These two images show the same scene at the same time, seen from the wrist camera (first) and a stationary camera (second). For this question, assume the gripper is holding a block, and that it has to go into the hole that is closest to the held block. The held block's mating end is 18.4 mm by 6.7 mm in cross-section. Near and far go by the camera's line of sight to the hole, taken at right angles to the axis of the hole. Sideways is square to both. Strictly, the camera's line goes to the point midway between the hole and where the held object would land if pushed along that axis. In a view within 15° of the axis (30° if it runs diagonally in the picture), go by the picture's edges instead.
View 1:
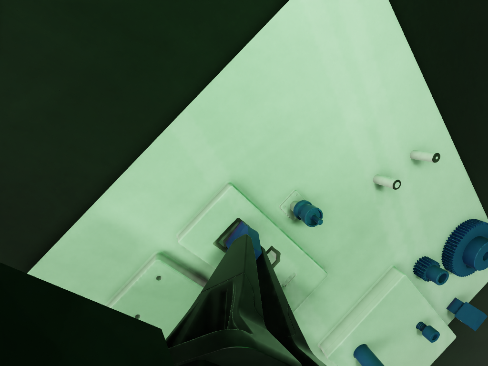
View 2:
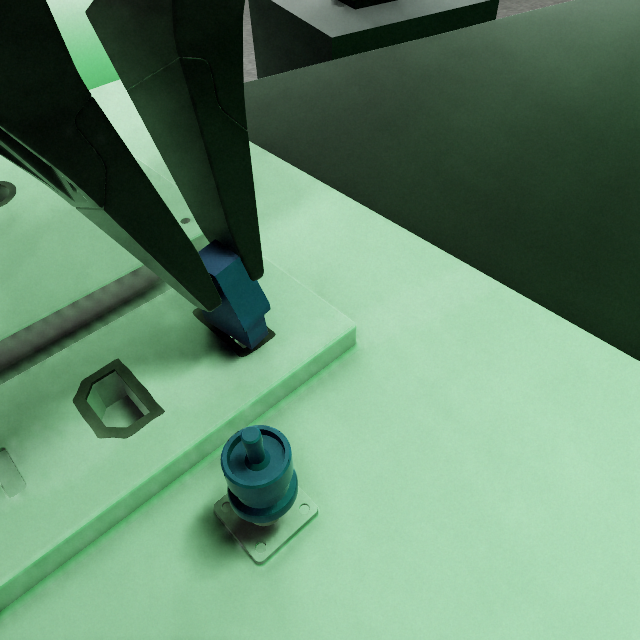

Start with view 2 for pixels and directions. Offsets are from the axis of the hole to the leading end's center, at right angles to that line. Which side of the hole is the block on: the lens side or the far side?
the lens side
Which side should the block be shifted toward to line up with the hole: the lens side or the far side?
the far side
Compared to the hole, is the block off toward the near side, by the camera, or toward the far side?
Toward the near side, 3.5 mm.
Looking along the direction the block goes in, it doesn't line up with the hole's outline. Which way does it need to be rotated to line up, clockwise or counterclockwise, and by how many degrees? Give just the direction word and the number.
clockwise 8
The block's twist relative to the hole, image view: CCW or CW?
CCW
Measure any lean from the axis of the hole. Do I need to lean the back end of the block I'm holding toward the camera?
No.
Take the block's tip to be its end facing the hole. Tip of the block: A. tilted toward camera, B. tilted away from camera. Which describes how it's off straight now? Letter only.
B
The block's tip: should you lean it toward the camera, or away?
toward
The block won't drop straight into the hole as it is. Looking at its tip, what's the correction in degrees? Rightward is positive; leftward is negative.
-3°
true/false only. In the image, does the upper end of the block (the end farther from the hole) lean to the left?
true
